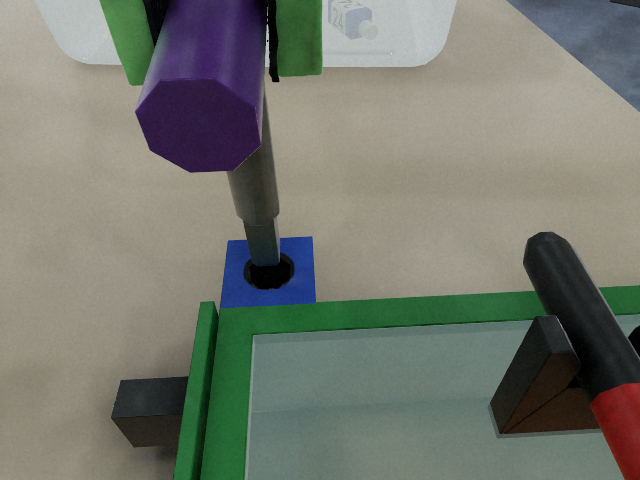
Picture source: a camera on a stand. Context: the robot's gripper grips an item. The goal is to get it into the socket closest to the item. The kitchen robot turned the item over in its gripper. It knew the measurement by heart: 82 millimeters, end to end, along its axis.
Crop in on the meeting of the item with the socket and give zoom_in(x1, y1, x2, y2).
zoom_in(180, 140, 380, 340)
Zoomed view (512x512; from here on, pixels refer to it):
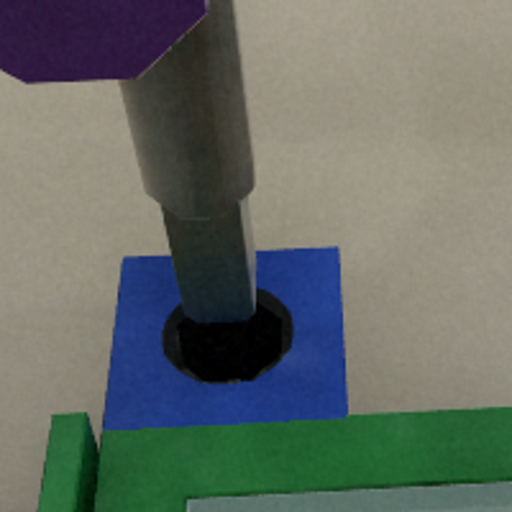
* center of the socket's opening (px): (228,332)
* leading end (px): (223,301)
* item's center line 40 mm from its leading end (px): (176,38)
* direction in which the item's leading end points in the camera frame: [0.02, 0.62, 0.78]
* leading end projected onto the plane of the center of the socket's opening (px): (229,342)
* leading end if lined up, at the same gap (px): (221,291)

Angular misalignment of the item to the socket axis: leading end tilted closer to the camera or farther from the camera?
farther

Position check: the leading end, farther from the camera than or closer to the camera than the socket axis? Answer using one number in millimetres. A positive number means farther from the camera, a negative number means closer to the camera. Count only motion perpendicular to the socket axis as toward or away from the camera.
-1.7
